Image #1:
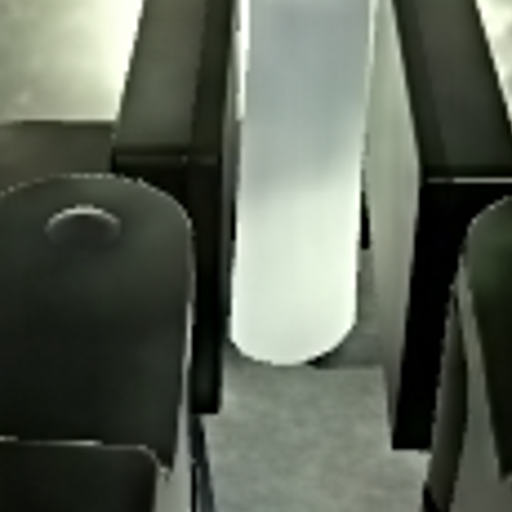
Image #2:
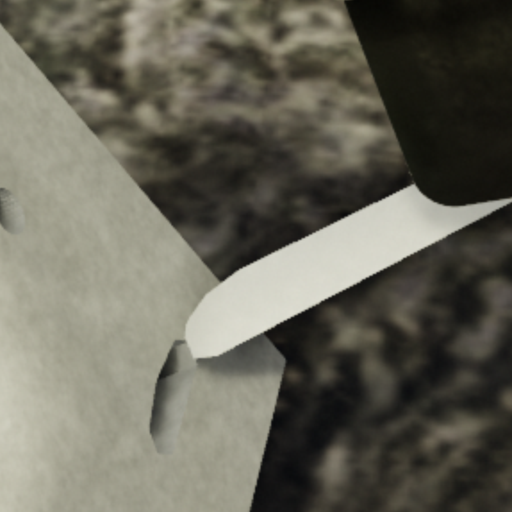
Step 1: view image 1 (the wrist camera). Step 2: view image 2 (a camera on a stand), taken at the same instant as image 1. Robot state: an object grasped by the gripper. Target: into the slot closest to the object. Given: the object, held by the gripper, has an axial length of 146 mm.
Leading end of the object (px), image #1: [292, 358]
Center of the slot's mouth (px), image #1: [372, 350]
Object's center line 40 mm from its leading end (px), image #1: [295, 109]
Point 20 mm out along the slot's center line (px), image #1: [385, 226]
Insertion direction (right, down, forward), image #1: [-0.03, 0.83, 0.56]
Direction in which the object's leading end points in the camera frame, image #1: [-0.01, 0.77, 0.63]
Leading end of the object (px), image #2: [190, 331]
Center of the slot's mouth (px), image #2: [171, 393]
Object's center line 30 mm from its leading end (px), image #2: [420, 210]
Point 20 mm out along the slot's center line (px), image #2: [334, 329]
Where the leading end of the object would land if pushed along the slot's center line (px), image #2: [186, 332]
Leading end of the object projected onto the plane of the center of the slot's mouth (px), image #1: [292, 360]
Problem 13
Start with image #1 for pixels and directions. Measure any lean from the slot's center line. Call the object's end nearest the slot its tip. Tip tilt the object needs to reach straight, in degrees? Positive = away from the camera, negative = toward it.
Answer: -5°
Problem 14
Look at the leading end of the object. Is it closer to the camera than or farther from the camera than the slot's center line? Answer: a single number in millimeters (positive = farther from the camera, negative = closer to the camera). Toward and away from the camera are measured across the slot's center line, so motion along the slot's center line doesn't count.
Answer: -2.2
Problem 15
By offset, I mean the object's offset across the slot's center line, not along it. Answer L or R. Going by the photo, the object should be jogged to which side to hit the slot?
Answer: R
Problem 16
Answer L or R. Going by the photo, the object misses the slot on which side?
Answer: L
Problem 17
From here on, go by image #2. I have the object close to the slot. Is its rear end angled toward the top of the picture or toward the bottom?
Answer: Top
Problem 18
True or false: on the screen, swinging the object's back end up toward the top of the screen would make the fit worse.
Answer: True
